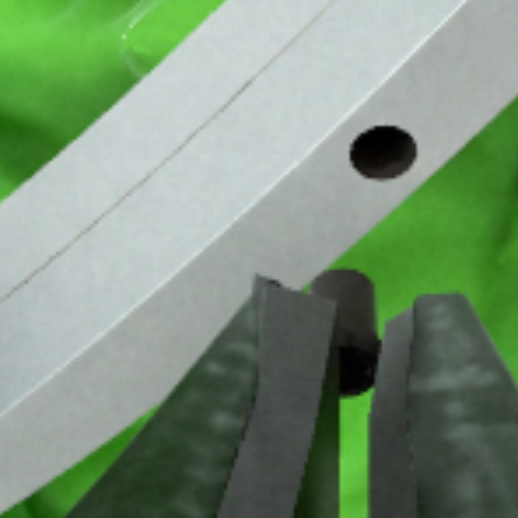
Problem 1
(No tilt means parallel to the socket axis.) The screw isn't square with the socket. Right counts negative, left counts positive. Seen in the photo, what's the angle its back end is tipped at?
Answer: 3°
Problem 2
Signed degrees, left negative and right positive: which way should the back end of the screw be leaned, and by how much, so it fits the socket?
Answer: +3°
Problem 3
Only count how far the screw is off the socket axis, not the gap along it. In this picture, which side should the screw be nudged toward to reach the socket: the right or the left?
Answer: It should be nudged toward the right.
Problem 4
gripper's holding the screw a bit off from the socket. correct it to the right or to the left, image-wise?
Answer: to the right
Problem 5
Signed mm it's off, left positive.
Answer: 3.8 mm
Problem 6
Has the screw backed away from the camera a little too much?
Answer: Yes
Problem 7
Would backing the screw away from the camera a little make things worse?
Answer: Yes
